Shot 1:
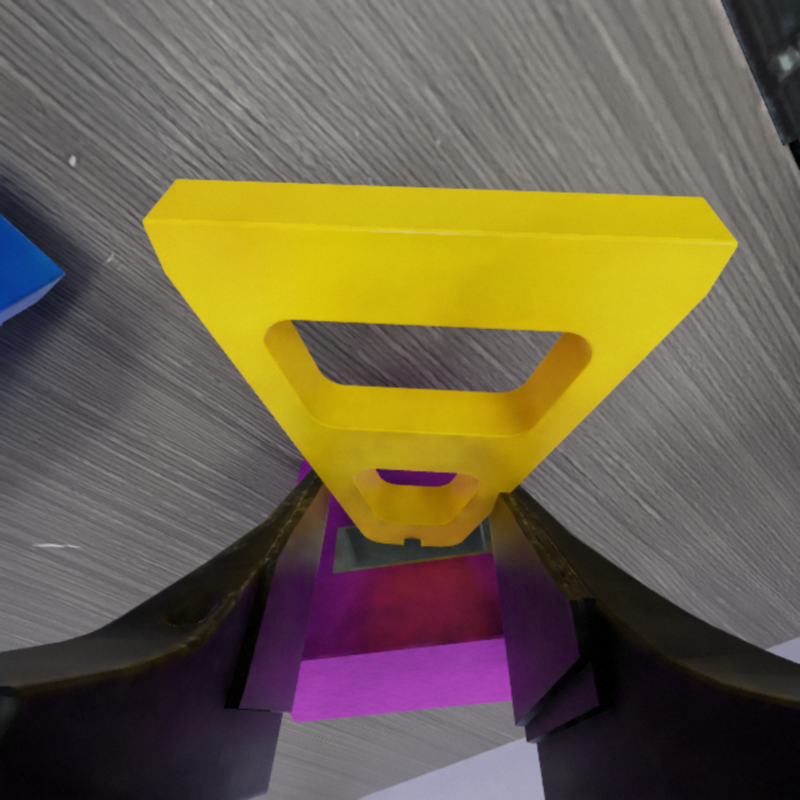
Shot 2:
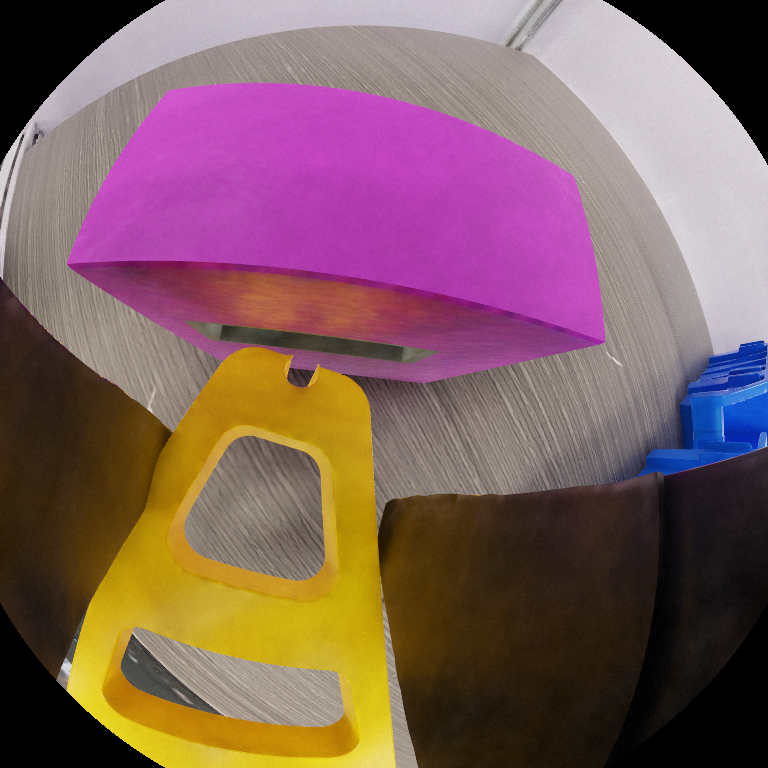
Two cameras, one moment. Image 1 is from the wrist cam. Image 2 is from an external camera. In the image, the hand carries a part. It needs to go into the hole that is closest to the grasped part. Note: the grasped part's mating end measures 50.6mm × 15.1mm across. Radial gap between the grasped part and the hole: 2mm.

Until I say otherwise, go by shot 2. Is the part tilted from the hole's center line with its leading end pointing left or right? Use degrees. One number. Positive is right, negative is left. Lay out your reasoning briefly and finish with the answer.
Leading end at (301, 370)
50 mm back along its center line: (249, 570)
If it were straight, that would be at (289, 557)
The difference has a component of 36.7 px left
At about 4.01 px/mm, that's 36.7 / 4.01 = 9.2 mm
Its rear end leans asin(9.2 / 50) = 11° that way, so its leading end points right
Final answer: 11

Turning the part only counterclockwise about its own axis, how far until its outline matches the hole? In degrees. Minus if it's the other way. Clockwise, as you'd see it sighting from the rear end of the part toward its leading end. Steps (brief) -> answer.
Across its leading end, its midline runs from (252, 353) to (350, 386)
Matched to the hole, that would run from (252, 355) to (351, 384)
So it's rolled about 6° clockwise
Final answer: 6

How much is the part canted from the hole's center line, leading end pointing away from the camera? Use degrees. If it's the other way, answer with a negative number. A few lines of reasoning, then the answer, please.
If it were straight, the part would be seen about 83° from end-on
It's seen about 68° from end-on
Its rear end leans 83 - 68 = 15° toward the camera, so its leading end points away from the camera
Final answer: 15

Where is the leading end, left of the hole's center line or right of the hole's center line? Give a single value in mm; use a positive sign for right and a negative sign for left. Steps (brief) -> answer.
Leading end at (301, 370), hole at (310, 343)
Gap along the axis ≈ 7.1 mm
Pushed straight in, it lands at (305, 342)
Its miss has a component of 5.9 px left
Scale that way ≈ 3.89 px/mm
Offset = 5.9 / 3.89 = 1.5 mm
Final answer: -1.5
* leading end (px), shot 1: (413, 526)
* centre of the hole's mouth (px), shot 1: (412, 539)
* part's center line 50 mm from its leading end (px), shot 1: (418, 453)
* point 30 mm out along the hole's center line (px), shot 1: (398, 484)
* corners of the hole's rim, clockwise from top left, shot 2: (197, 322), (425, 350), (402, 361), (219, 340)
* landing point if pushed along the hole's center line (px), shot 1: (416, 539)

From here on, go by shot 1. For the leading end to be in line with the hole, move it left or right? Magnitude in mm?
left, 1.4 mm

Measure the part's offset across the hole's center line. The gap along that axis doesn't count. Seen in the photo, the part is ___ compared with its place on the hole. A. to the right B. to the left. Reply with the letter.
A

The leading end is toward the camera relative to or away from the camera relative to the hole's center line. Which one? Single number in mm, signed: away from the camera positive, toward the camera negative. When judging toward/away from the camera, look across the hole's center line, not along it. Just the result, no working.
-0.5
